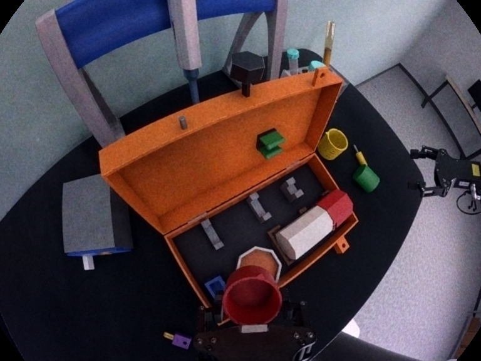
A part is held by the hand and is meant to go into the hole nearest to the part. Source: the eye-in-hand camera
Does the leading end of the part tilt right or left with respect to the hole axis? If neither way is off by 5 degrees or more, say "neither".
right
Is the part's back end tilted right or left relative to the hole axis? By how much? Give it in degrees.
left, 9 degrees
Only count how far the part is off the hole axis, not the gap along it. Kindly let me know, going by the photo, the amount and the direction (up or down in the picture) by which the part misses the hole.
Down, 14 mm
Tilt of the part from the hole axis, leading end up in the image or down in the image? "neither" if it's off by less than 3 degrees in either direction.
up
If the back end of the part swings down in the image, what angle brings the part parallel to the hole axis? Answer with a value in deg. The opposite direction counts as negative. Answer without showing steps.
-10
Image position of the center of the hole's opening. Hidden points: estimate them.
[259, 269]
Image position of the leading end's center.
[250, 287]
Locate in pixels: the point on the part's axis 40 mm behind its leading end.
[252, 302]
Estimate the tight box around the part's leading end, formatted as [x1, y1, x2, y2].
[226, 265, 275, 308]
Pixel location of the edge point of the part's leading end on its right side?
[275, 287]
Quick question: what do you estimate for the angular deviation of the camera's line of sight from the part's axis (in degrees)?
22 degrees
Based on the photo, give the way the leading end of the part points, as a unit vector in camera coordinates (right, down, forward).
[0.02, 0.17, 0.98]
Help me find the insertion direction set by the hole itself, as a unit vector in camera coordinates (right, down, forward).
[-0.14, 0.34, 0.93]
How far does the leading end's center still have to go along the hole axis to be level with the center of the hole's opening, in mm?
Unclear from nearly end-on: about 40 to 71 mm. A side view would help.
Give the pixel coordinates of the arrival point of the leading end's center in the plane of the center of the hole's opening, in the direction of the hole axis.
[242, 279]
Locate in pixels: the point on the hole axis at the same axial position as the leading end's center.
[271, 274]
